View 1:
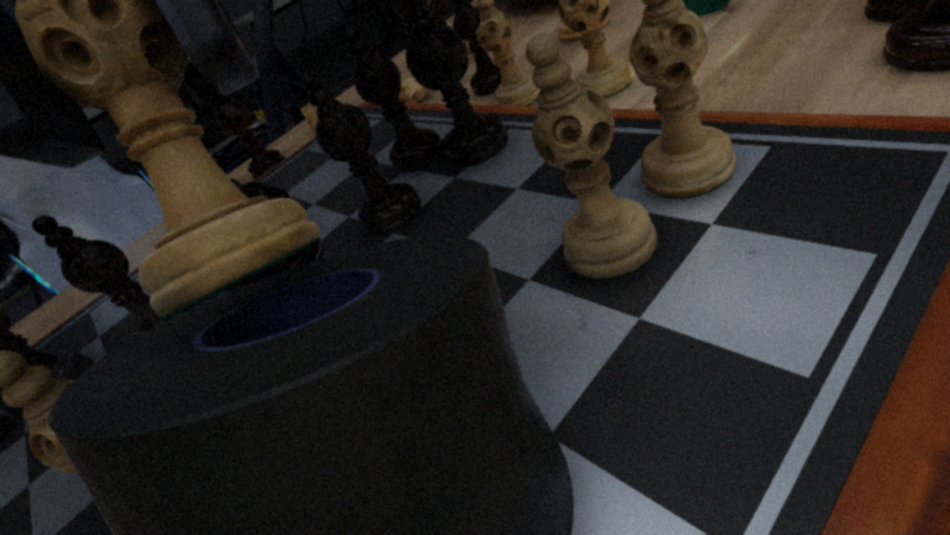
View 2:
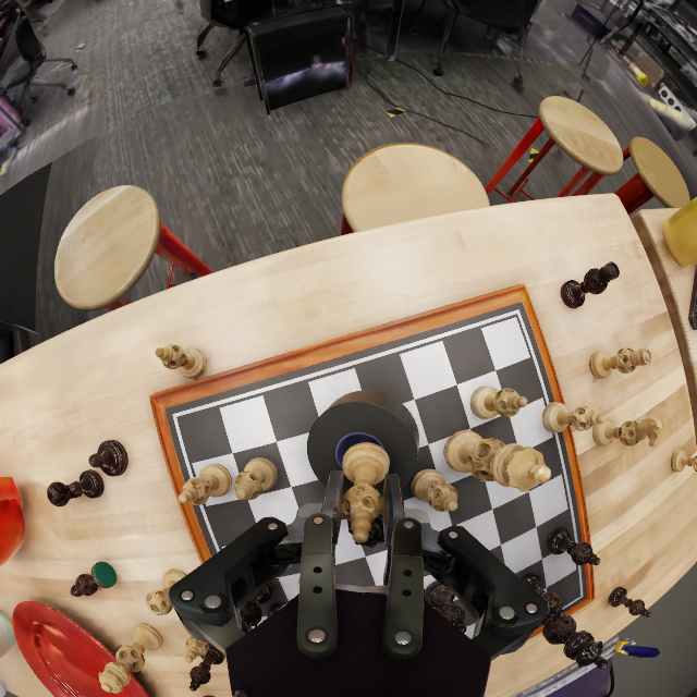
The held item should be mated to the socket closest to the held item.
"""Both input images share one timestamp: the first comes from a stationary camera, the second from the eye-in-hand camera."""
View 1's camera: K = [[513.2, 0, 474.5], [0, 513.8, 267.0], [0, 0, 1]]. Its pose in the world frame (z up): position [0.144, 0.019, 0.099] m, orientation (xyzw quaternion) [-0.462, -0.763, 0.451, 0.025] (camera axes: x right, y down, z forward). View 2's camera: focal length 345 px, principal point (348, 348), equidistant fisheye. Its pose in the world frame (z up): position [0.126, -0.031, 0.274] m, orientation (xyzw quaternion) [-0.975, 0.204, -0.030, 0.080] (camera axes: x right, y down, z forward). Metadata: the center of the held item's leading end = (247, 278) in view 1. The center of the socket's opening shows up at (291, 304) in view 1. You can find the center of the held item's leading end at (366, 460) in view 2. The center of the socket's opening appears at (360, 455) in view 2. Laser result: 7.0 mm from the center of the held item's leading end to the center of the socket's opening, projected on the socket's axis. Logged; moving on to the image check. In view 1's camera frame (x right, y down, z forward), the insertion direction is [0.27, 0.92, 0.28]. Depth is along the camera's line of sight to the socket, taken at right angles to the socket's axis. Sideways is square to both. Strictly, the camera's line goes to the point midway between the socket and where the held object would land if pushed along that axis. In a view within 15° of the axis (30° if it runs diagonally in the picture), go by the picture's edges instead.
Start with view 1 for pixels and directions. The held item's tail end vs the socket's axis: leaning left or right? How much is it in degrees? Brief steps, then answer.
Leading end at (247, 278)
30 mm back along its center line: (150, 116)
If it were straight, that would be at (173, 102)
The difference has a component of 28.7 px left
At about 6.94 px/mm, that's 28.7 / 6.94 = 4.1 mm
Its tail end leans asin(4.1 / 30) = 8° that way, so its leading end points right
So: 8° left

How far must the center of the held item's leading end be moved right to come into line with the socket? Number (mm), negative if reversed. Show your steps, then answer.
Leading end at (247, 278), socket at (291, 304)
Gap along the axis ≈ 7.0 mm
Pushed straight in, it lands at (262, 314)
Its miss has a component of 30.2 px left
Scale that way ≈ 6.01 px/mm
Offset = 30.2 / 6.01 = 5.0 mm
So: 5.0

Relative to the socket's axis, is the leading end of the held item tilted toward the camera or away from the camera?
Toward

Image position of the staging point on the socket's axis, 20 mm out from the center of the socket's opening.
(248, 197)

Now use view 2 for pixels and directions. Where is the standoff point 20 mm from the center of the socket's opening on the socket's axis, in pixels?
(353, 469)

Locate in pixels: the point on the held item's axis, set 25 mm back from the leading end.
(364, 485)

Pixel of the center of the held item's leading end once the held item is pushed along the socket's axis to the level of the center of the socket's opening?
(368, 456)

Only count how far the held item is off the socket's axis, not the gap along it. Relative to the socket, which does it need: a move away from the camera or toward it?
away
